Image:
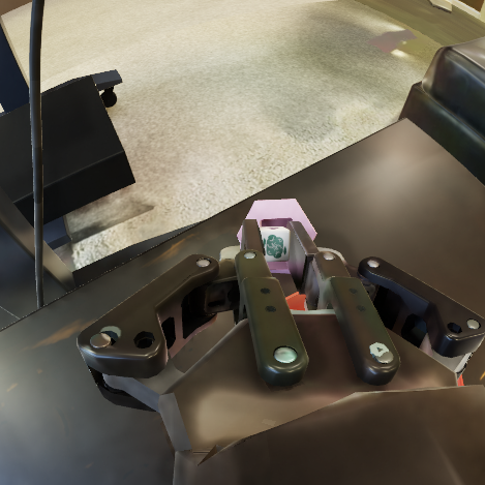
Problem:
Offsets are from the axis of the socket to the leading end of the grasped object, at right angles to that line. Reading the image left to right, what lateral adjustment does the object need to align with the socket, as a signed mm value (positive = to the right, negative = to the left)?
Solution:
+3.7 mm
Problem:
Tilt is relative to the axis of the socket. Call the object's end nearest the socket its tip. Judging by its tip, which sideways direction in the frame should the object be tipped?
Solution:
Right
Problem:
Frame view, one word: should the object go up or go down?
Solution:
up
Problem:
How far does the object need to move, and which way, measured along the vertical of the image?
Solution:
3.3 mm toward the top
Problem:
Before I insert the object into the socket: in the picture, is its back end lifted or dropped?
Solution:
Dropped
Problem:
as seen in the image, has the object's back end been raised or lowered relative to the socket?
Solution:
it's been lowered.
